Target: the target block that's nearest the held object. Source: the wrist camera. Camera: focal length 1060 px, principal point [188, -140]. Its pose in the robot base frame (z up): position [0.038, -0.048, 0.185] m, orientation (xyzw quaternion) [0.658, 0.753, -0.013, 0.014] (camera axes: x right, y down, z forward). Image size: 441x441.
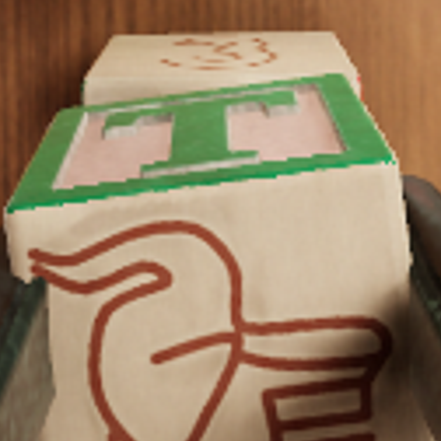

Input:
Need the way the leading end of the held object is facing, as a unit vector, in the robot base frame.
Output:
[-0.01, -0.03, -1.00]
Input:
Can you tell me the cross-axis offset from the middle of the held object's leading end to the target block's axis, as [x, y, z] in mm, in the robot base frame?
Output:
[0.1, 0.3, 0.0]
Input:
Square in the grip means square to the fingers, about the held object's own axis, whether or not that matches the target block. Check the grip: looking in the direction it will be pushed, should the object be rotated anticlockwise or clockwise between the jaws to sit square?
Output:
It should be rotated clockwise between the jaws.
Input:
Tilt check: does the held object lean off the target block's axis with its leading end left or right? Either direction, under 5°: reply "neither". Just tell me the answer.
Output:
neither
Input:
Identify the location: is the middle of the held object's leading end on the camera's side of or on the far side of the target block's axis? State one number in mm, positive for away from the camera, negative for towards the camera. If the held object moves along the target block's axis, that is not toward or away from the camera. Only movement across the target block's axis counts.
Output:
0
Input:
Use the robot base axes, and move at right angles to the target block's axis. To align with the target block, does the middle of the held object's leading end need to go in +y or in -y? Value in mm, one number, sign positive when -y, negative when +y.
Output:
0
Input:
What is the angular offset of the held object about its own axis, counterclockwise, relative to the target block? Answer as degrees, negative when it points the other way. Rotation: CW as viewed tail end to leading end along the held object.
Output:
+6
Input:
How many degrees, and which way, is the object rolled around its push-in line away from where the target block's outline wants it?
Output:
6° counterclockwise.
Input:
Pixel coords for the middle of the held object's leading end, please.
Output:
[220, 235]
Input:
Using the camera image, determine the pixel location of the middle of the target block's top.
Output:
[223, 216]
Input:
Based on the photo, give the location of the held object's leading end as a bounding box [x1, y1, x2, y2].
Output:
[55, 69, 384, 399]
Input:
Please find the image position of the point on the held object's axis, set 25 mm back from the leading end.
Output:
[225, 355]
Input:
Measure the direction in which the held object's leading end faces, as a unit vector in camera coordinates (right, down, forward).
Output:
[0.01, -0.02, 1.00]
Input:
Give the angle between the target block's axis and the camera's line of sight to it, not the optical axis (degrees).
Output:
19°
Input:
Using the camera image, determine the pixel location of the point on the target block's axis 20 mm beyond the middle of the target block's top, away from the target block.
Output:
[222, 293]
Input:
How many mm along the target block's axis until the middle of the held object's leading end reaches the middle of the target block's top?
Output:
6 mm
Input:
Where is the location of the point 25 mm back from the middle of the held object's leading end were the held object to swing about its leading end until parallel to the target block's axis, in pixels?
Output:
[217, 349]
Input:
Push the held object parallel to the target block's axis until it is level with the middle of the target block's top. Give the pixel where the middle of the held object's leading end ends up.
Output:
[220, 215]
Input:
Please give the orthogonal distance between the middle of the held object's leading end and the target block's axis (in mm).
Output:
0 mm
